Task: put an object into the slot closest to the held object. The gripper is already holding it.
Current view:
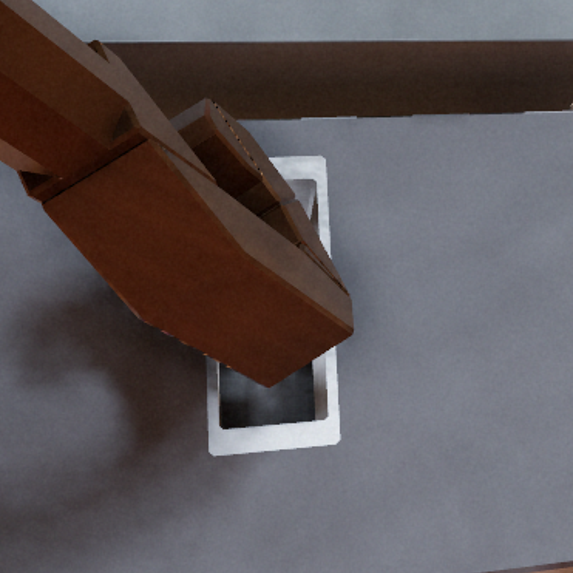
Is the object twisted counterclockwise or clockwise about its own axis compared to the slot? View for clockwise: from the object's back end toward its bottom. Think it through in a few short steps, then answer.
Across its bottom, its midline runs from (241, 301) to (325, 247)
Matched to the slot, that would run from (237, 283) to (330, 265)
So it's rolled about 24° counterclockwise
Final answer: counterclockwise

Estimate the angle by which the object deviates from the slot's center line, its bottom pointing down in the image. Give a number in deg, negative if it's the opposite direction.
4

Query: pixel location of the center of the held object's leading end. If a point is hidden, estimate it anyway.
(283, 274)

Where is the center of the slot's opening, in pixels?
(269, 299)

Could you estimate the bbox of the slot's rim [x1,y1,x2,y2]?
[211, 178, 328, 430]

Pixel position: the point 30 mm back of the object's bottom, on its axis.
(87, 133)

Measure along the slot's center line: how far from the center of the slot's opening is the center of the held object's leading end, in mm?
Unclear from nearly end-on: roughly 7 to 22 mm. A side view would help.

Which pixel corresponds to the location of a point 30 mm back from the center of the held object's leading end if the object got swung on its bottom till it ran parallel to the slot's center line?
(296, 172)

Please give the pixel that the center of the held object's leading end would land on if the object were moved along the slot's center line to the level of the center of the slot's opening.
(280, 300)
